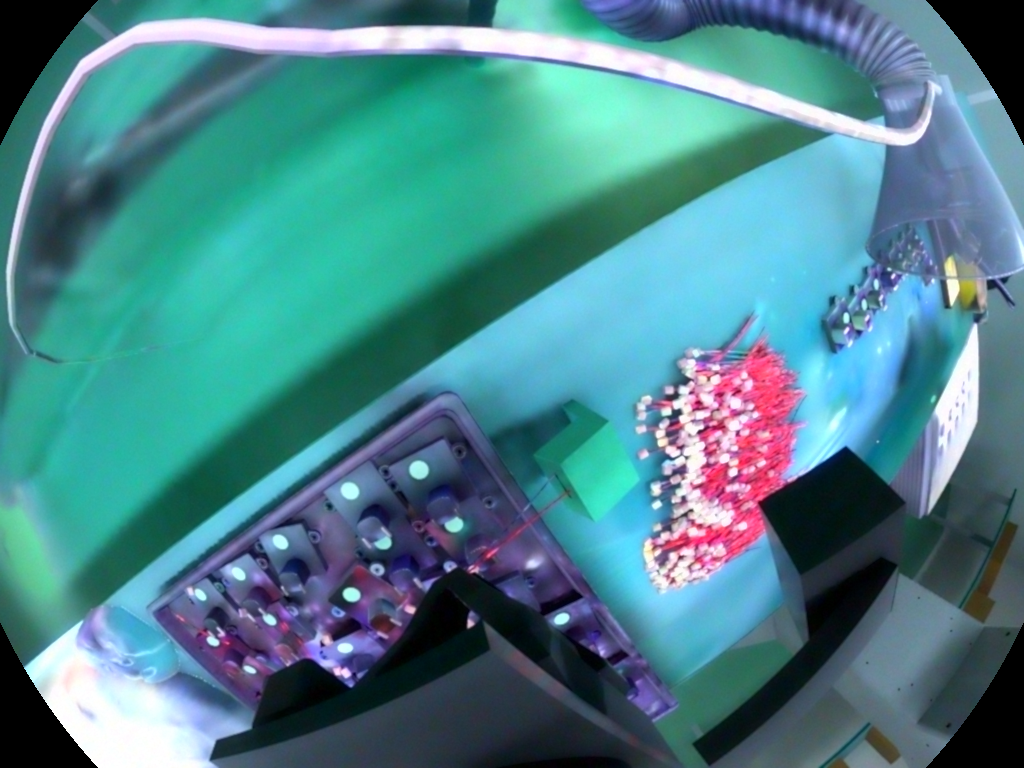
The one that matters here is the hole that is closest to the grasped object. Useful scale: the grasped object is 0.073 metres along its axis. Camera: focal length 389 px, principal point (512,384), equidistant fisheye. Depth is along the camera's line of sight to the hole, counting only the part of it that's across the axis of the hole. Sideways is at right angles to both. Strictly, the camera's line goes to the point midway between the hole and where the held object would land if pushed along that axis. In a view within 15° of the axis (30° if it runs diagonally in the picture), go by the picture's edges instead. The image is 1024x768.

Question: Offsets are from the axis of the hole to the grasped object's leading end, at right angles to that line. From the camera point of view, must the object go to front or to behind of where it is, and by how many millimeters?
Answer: To behind, 8.3 mm
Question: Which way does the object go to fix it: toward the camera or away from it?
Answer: Away from the camera, 8.3 mm.
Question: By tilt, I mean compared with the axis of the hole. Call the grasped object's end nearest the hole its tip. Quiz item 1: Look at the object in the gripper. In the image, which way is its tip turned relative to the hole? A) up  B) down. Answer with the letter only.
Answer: A
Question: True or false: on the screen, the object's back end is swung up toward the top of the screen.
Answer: False
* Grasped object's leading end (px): (563,481)
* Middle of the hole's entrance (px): (563,486)
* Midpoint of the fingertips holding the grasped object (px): (454,578)
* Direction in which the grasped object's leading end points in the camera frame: [0.73, -0.59, 0.35]
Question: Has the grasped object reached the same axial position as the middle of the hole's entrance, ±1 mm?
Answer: Yes
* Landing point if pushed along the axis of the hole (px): (564,480)
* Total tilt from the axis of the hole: 3°
